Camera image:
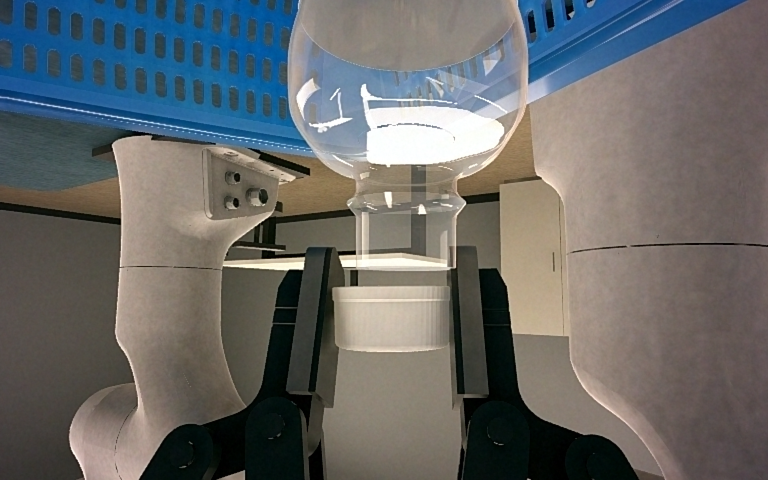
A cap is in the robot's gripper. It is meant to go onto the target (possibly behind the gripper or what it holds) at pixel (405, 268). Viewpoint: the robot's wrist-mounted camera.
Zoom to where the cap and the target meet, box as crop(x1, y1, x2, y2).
crop(310, 180, 530, 400)
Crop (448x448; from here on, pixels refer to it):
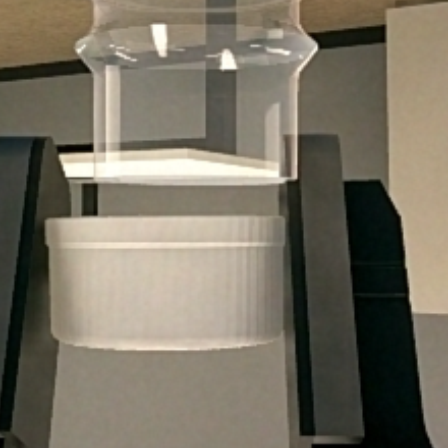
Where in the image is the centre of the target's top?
(194, 180)
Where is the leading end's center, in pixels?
(165, 218)
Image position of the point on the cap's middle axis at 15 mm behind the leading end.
(167, 338)
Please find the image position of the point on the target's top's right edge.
(298, 181)
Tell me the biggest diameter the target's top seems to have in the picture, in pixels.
203 px
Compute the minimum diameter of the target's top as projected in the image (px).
11 px
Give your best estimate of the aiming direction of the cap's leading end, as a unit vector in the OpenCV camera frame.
[-0.01, -0.99, 0.12]
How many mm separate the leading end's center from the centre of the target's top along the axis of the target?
4.6 mm
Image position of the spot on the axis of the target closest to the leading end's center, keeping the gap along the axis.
(194, 218)
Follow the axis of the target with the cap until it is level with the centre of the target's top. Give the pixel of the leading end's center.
(166, 182)
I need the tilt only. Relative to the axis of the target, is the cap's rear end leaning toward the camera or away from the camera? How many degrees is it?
toward, 1 degree
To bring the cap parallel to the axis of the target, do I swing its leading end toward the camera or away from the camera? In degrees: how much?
toward, 1 degree
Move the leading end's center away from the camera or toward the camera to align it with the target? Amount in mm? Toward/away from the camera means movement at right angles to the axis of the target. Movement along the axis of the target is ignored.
Unclear from this view: somewhere between 12.0 mm toward and 6.0 mm away. I'd look again from closer, or from another side.
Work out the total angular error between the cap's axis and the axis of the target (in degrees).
1 degree
